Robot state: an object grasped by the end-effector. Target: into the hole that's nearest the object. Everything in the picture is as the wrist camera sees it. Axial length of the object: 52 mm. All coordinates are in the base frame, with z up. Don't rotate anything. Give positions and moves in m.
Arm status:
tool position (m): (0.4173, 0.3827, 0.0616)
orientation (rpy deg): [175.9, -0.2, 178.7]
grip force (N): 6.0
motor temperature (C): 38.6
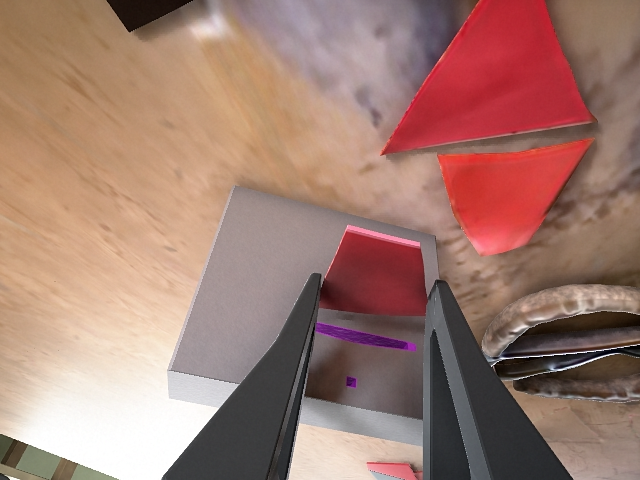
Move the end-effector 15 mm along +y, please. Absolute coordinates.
(0.4173, 0.3977, 0.0616)
